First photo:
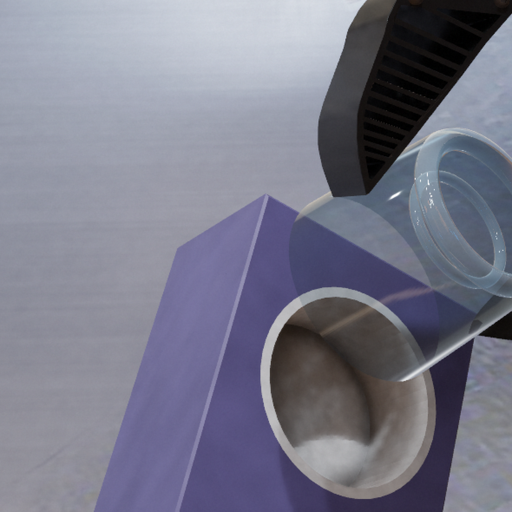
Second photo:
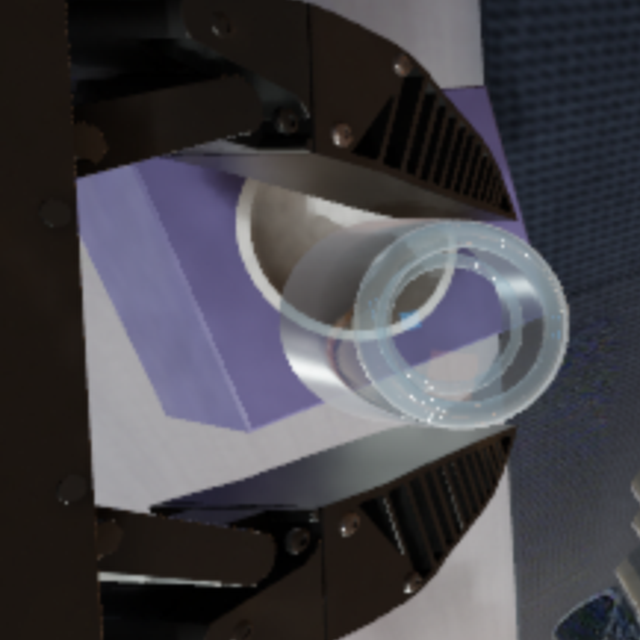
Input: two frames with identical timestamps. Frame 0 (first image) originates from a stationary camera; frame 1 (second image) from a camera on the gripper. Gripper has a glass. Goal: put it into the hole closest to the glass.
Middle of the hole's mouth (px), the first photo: (351, 390)
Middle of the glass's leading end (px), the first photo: (366, 287)
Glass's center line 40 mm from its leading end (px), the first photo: (482, 213)
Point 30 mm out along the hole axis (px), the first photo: (422, 361)
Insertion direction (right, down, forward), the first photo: [-0.58, 0.34, 0.74]
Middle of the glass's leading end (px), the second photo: (401, 321)
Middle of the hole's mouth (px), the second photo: (359, 236)
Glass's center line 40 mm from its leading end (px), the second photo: (469, 325)
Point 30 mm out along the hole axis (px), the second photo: (426, 232)
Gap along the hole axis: 28.3 mm
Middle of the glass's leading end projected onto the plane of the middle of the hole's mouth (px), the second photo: (340, 319)
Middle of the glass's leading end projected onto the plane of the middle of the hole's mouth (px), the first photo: (302, 318)

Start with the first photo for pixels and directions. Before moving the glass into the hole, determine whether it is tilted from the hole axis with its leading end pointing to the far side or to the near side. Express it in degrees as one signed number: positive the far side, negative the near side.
-11

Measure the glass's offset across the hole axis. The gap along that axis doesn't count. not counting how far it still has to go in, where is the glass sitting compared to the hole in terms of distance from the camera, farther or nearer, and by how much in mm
nearer, 5.3 mm

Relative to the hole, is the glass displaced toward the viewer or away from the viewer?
Toward the viewer
